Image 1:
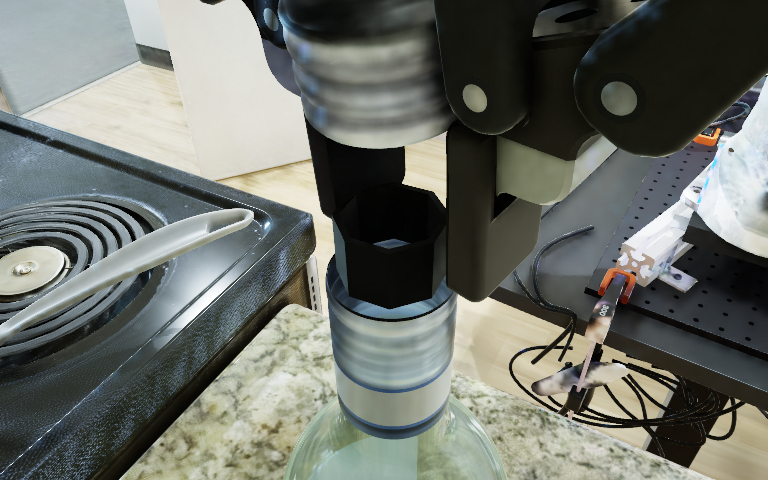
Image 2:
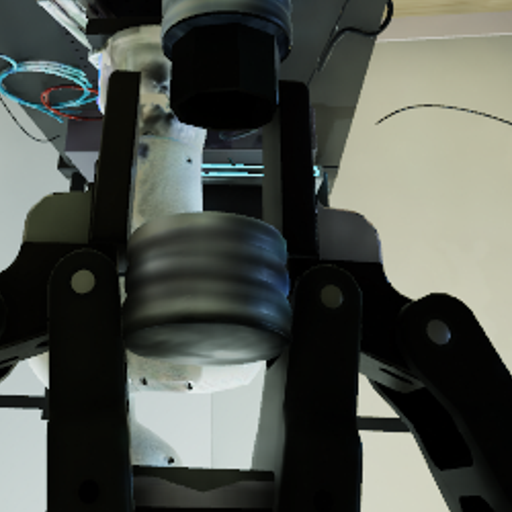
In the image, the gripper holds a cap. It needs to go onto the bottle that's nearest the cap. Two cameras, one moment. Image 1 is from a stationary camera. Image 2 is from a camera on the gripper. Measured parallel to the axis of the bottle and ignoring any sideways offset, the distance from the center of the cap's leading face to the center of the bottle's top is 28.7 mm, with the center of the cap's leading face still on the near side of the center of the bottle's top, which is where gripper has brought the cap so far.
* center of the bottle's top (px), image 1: (391, 214)
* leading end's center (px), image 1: (392, 94)
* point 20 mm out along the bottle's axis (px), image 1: (390, 126)
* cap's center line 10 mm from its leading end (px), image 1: (384, 38)
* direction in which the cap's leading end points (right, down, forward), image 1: [0.13, 0.69, 0.72]
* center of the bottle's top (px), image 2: (225, 111)
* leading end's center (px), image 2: (206, 243)
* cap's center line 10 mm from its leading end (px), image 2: (206, 298)
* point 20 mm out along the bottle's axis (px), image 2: (225, 204)
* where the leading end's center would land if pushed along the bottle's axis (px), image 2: (209, 103)
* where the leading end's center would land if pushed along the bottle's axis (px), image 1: (393, 231)
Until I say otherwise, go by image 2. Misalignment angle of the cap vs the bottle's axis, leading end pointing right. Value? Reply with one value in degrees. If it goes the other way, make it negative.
-0.8
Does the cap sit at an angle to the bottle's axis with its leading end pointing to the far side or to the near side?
far side
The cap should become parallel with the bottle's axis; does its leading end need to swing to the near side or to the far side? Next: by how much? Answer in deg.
near side, 9.5°
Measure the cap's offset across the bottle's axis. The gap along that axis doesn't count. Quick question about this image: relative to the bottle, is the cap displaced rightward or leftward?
It's displaced leftward.
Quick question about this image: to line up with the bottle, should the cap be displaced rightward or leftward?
It should be displaced rightward.
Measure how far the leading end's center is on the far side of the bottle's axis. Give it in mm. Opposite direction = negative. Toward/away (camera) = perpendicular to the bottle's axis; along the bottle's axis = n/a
-4
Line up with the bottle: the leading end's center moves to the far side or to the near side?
far side
